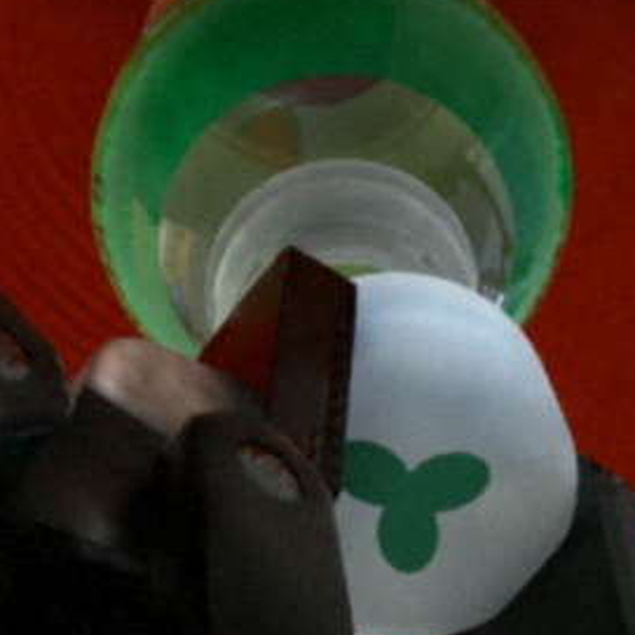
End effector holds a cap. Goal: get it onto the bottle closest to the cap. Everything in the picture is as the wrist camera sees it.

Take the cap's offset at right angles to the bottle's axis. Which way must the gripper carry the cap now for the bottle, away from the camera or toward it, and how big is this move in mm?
Away from the camera, 2 mm.
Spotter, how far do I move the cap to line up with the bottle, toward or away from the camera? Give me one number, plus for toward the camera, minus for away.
-2 mm
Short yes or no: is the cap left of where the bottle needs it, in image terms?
No
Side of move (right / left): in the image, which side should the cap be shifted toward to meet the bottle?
Left
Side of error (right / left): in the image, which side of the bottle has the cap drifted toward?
Right
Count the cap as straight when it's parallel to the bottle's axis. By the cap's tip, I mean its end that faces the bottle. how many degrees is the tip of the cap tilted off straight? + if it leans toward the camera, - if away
-2°
